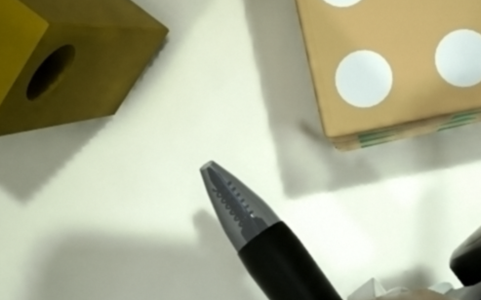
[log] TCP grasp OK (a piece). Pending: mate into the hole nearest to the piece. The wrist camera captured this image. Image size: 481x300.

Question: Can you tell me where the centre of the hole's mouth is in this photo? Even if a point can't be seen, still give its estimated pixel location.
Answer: [51, 73]
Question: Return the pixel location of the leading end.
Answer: [206, 165]
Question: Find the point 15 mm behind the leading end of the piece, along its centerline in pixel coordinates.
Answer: [251, 226]
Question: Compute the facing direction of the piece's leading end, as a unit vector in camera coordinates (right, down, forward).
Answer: [-0.60, -0.79, 0.12]
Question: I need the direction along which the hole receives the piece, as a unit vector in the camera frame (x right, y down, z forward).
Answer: [-0.79, -0.61, 0.01]
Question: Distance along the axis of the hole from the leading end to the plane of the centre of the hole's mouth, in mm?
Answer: 34.1 mm
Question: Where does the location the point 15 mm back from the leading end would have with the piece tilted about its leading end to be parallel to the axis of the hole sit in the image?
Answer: [267, 212]
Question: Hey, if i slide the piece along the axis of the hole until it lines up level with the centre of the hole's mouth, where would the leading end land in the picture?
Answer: [67, 59]
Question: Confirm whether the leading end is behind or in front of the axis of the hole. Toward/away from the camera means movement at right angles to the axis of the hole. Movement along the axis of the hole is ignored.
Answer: Behind
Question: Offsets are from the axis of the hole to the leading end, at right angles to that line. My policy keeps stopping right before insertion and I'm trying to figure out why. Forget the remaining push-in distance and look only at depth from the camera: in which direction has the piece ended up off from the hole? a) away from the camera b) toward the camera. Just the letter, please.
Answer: a
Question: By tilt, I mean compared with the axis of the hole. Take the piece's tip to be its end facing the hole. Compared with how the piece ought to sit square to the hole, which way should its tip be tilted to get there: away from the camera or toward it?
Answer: Toward it
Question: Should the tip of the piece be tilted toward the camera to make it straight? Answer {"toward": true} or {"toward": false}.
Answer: {"toward": true}
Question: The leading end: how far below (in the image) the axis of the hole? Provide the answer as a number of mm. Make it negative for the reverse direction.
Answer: -4.0
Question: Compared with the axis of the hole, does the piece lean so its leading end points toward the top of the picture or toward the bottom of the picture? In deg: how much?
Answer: 16° up
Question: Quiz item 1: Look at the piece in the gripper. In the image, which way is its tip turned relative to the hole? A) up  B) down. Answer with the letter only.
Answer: A
